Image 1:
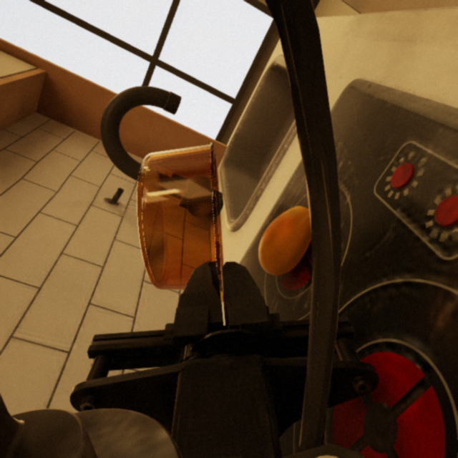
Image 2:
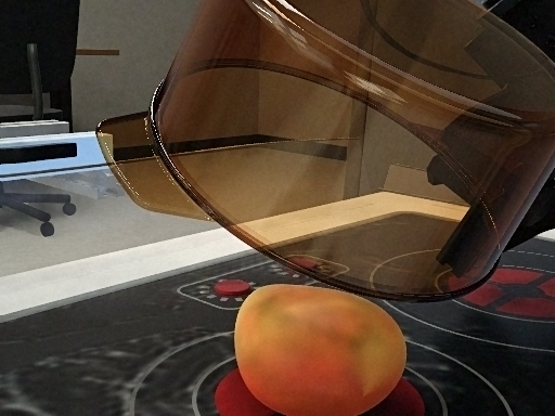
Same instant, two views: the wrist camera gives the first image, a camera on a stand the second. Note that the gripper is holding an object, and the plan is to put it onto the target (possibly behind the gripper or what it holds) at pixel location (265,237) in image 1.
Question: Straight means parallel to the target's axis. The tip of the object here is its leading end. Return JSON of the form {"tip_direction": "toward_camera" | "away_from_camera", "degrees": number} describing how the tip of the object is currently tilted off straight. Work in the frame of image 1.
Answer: {"tip_direction": "toward_camera", "degrees": 15.0}

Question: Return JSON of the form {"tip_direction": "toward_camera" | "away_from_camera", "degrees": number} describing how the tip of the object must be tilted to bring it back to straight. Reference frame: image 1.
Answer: {"tip_direction": "away_from_camera", "degrees": 15.0}

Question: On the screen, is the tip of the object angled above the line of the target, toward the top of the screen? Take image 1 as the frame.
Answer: Yes

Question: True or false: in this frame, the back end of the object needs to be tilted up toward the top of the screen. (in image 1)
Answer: True

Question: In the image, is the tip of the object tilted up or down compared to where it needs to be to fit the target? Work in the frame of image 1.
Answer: up
